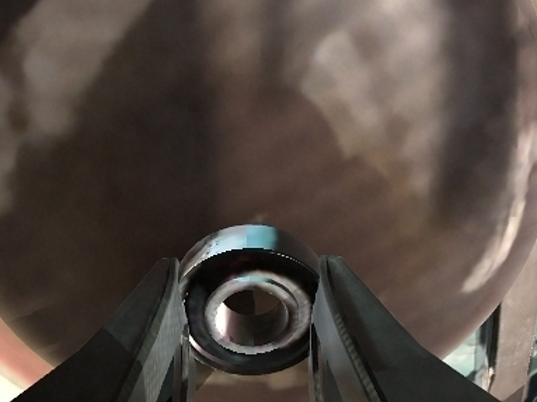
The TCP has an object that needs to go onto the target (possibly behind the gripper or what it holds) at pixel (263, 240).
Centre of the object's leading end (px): (250, 289)
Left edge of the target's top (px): (88, 252)
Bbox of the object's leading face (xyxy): [175, 223, 325, 346]
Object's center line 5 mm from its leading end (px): (251, 305)
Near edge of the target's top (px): (248, 65)
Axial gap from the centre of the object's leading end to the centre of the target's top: 18.3 mm
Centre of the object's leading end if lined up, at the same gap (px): (270, 292)
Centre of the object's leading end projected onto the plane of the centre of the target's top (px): (247, 237)
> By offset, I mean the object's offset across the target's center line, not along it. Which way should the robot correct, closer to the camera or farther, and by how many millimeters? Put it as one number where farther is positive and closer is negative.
+1.2 mm
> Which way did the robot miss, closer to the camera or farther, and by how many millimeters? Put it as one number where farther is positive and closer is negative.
-1.2 mm
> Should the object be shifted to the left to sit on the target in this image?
No
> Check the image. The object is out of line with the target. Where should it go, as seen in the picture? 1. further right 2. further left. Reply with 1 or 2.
1
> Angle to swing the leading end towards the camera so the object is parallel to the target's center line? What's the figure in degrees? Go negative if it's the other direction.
4
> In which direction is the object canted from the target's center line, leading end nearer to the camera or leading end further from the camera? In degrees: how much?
4 deg further
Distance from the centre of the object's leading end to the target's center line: 3.6 mm
